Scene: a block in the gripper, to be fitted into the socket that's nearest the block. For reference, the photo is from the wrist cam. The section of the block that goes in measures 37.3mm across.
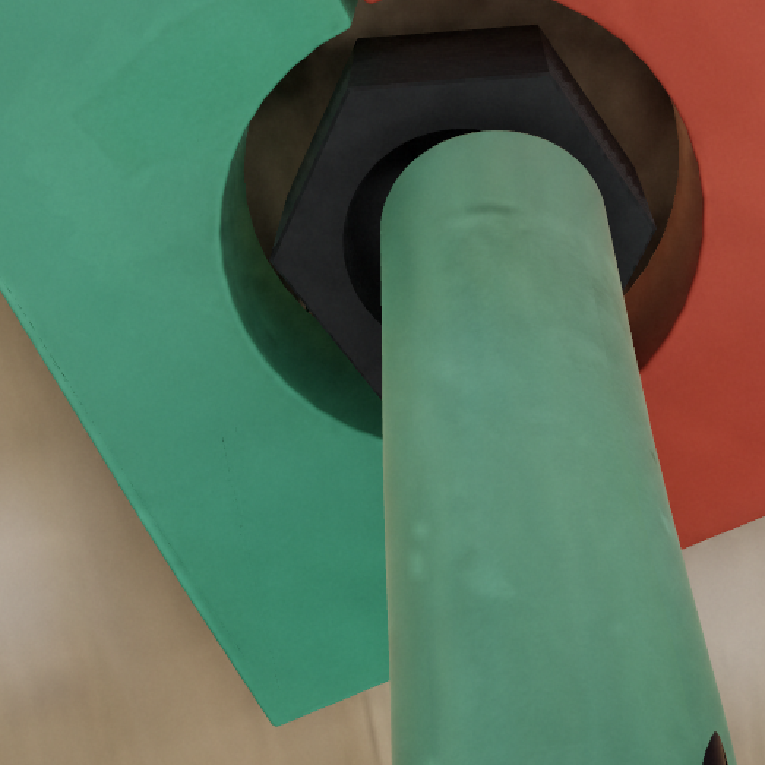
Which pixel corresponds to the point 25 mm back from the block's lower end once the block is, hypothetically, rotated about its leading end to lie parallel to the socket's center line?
[498, 279]
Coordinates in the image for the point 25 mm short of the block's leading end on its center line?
[504, 313]
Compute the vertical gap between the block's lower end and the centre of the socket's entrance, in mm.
10.5
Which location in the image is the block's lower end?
[493, 225]
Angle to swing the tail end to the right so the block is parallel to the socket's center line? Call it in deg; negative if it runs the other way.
-1
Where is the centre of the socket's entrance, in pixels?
[463, 245]
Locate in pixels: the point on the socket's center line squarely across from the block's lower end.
[464, 266]
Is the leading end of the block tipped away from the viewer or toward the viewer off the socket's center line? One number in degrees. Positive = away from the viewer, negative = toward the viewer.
-14
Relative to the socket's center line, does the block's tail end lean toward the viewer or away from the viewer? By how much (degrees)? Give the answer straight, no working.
14° away
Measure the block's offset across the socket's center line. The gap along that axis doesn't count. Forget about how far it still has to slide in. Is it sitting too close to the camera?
Yes
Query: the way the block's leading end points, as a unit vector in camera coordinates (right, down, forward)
[-0.10, -0.61, 0.79]
